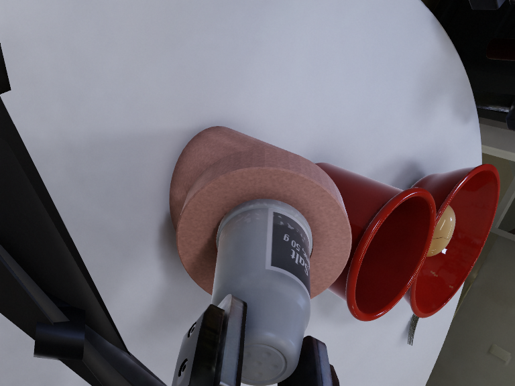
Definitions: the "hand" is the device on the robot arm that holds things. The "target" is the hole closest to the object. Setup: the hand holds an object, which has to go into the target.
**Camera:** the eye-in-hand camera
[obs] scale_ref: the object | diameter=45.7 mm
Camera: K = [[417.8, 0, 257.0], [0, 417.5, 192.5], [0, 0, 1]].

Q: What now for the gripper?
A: Move the object 6 mm to the far side. Then push it straight in.
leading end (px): [264, 238]
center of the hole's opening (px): [263, 246]
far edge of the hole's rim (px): [262, 284]
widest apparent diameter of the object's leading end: 94 px
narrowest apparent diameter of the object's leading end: 77 px
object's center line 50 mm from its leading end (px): [260, 314]
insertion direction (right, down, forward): [0.02, -0.49, 0.87]
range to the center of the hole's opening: 20.9 cm
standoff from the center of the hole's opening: 2 mm
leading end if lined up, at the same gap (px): [263, 248]
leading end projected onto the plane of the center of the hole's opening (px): [264, 236]
